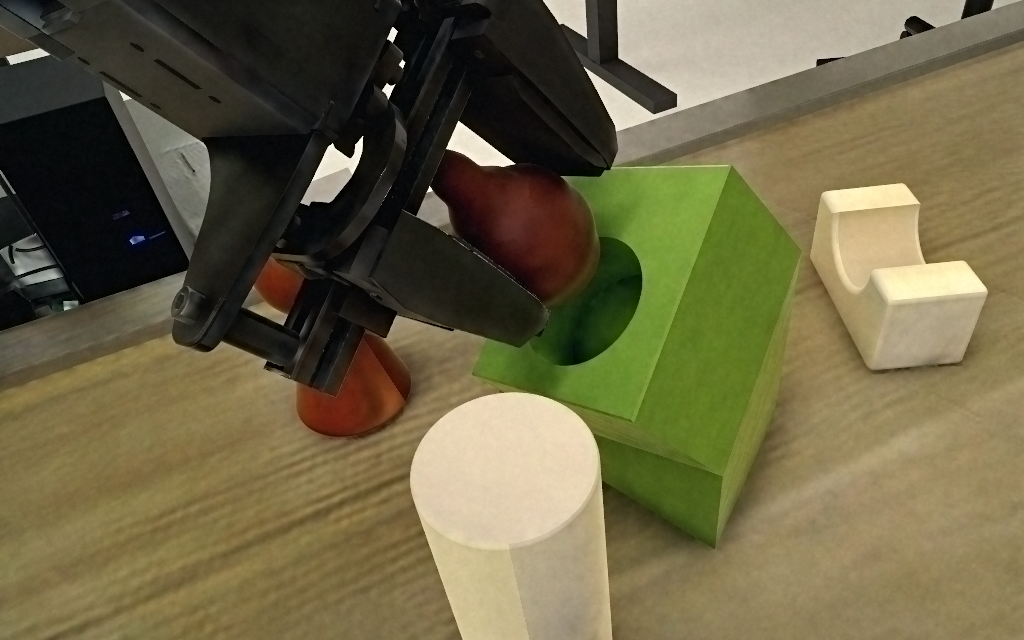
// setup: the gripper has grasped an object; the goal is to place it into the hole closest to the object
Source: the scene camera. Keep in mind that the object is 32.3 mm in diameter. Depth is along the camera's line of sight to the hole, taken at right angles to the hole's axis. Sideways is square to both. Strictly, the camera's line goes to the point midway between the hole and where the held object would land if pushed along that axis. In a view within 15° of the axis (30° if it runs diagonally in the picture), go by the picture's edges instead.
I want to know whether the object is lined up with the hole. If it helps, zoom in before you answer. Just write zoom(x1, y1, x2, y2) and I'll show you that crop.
zoom(320, 120, 690, 490)
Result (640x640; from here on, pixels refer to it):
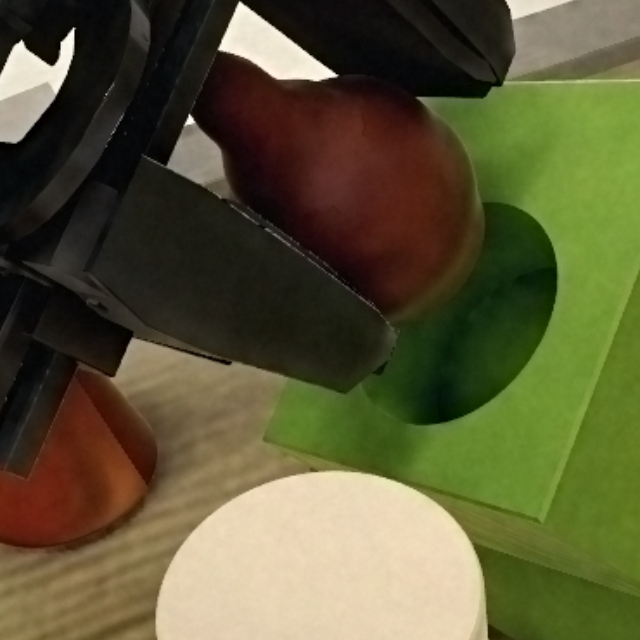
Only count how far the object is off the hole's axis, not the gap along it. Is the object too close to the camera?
No.
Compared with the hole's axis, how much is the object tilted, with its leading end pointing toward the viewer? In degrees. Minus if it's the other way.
-5
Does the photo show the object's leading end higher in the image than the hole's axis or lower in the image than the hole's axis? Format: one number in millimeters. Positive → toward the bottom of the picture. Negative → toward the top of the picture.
-3.3
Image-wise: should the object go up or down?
Down
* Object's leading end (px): (405, 247)
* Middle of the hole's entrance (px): (450, 310)
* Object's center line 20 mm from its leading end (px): (324, 178)
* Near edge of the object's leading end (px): (462, 289)
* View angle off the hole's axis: 45°
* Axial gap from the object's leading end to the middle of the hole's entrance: 1.9 mm
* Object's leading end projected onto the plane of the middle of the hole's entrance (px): (413, 253)
